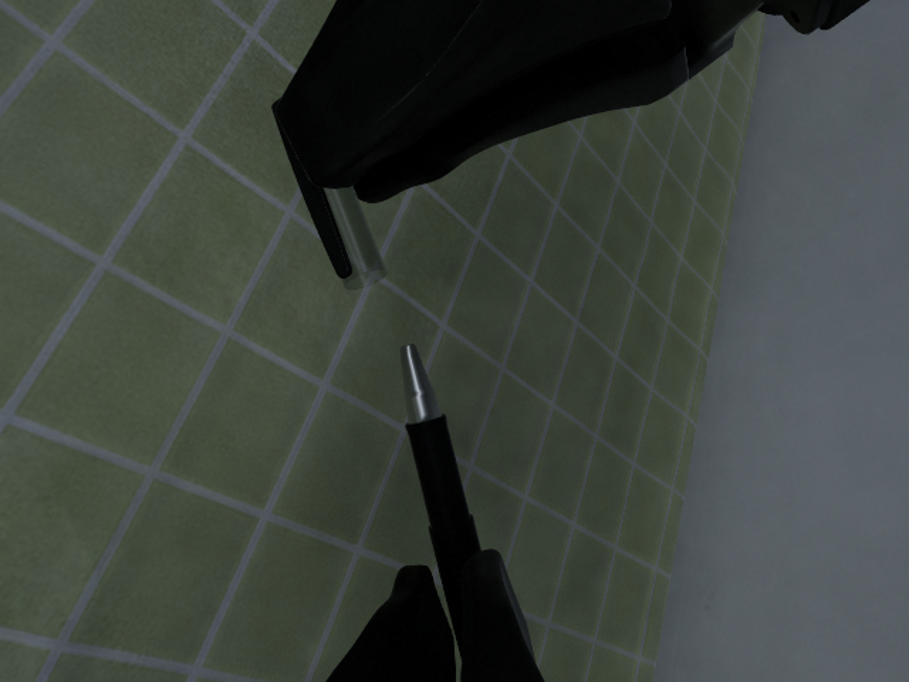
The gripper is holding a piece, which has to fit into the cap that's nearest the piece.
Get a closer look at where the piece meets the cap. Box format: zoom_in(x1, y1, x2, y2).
zoom_in(230, 210, 590, 570)
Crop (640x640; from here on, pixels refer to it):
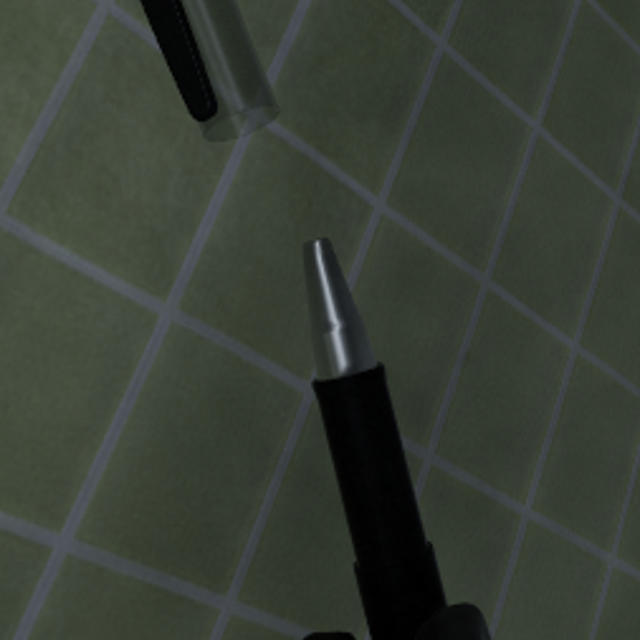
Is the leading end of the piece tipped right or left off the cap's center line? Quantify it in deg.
Right, 8 deg
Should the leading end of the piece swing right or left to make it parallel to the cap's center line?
Left
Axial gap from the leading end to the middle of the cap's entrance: 17 mm
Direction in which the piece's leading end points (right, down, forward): [-0.24, -0.97, 0.00]
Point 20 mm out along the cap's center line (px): [302, 278]
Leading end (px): [314, 240]
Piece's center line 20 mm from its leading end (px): [357, 411]
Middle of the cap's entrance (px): [242, 124]
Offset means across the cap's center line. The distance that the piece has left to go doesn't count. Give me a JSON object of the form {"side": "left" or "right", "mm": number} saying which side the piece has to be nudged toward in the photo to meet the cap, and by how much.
{"side": "left", "mm": 3}
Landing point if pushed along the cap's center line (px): [261, 103]
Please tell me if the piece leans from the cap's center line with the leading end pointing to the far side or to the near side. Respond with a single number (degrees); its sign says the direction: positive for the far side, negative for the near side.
-10
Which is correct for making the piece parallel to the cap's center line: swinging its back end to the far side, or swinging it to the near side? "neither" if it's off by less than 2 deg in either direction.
Near side
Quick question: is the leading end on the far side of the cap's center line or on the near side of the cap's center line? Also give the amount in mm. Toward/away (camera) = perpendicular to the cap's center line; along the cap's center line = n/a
Near side, 5 mm
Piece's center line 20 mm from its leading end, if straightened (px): [380, 406]
